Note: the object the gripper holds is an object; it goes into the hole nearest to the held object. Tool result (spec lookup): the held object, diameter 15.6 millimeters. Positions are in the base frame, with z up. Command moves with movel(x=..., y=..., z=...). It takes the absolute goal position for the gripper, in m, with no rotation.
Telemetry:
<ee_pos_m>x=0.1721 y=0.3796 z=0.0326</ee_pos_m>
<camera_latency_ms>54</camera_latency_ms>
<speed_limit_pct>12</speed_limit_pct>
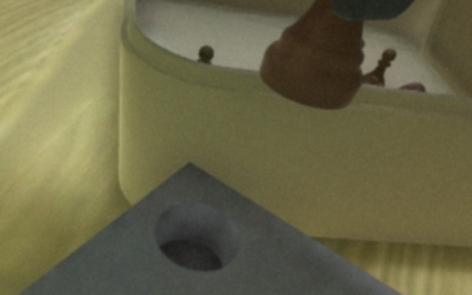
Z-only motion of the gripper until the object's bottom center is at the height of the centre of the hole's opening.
movel(x=0.1721, y=0.3796, z=-0.0020)
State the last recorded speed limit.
12%
